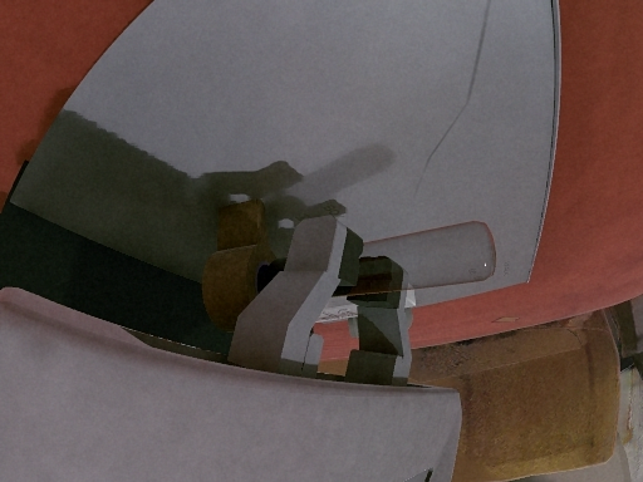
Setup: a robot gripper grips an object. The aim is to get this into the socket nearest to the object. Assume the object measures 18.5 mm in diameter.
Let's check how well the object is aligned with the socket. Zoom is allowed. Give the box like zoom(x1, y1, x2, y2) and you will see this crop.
zoom(210, 180, 440, 410)
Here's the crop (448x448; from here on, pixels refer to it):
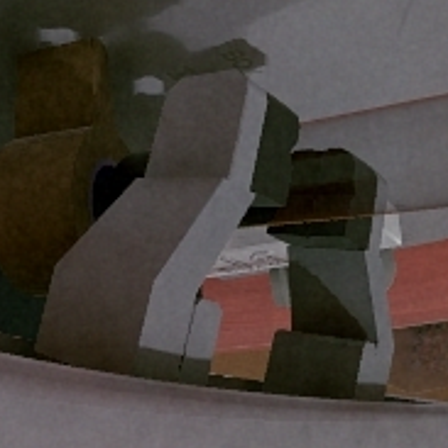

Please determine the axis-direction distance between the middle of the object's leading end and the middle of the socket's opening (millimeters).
8

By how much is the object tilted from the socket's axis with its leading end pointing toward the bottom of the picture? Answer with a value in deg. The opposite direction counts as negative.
0

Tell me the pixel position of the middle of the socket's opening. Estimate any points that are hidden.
[113, 208]

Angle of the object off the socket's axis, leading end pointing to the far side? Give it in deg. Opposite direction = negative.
23

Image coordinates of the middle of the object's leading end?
[142, 194]

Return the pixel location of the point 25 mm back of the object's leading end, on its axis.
[234, 182]

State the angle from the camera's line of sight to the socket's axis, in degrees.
65

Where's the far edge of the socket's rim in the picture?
[130, 205]

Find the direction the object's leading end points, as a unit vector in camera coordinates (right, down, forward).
[-0.77, 0.17, 0.62]

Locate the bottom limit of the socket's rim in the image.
[118, 251]

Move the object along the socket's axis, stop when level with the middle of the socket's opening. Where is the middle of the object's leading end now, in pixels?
[111, 198]

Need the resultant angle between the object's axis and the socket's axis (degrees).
23
